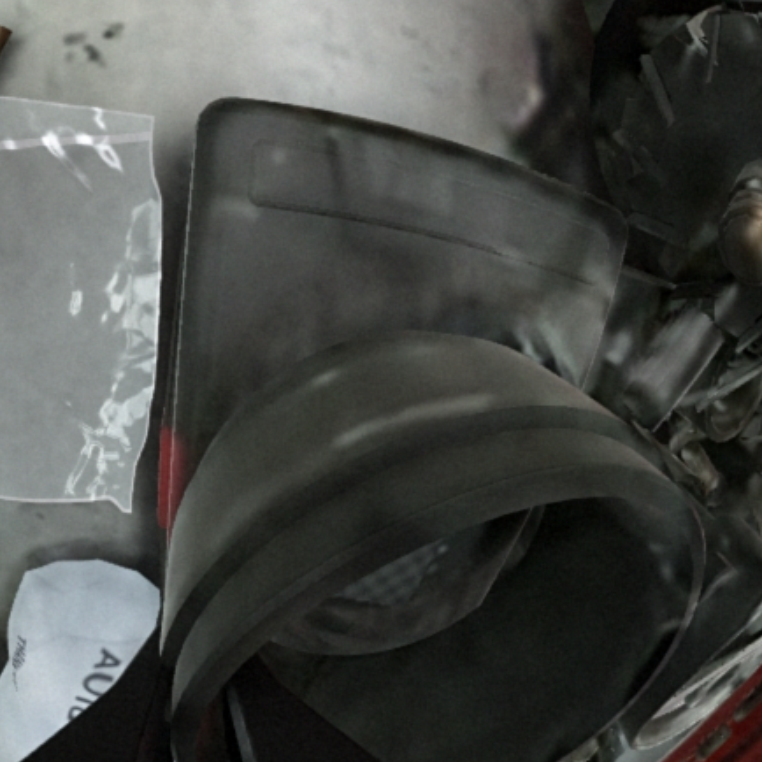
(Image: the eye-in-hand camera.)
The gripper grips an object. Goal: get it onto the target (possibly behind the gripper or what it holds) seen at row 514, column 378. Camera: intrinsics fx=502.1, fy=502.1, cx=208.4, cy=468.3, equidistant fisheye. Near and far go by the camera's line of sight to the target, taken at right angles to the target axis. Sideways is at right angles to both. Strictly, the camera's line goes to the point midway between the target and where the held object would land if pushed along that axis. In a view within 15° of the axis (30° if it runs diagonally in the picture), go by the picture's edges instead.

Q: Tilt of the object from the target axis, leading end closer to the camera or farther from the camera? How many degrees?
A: 2.7° farther

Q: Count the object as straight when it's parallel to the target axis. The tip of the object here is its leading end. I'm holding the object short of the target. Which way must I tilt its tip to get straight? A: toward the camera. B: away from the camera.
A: A

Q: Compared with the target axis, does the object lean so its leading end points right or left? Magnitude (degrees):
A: 1.1° left
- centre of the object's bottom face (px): (389, 533)
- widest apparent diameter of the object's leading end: 394 px
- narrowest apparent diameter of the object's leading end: 310 px
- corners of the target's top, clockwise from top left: (215, 106), (632, 224), (425, 691), (169, 695)
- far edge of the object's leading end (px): (434, 641)
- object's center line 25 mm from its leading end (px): (417, 594)
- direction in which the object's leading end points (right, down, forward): [0.00, -0.50, 0.87]
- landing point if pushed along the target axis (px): (379, 511)
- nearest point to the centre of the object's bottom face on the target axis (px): (388, 536)
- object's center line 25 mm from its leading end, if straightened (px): (417, 597)
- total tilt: 2.9°
